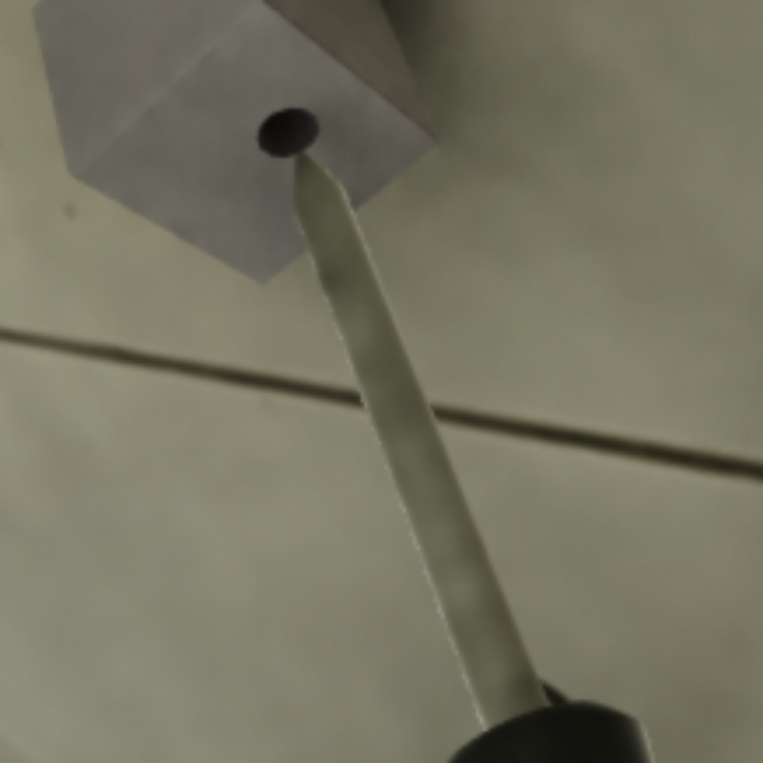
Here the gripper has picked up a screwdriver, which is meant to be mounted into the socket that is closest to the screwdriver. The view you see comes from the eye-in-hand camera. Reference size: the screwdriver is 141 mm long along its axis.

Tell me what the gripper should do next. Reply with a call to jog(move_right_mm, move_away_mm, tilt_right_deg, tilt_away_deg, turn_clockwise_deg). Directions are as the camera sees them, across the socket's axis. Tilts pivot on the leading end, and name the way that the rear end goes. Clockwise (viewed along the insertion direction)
jog(-0.5, 3.3, -1, 0, 0)

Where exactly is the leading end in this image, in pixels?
(301, 155)

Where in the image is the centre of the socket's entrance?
(288, 133)

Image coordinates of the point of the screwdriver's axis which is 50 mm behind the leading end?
(475, 609)

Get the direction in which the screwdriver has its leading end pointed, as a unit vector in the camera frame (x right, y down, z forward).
[-0.29, -0.81, 0.52]
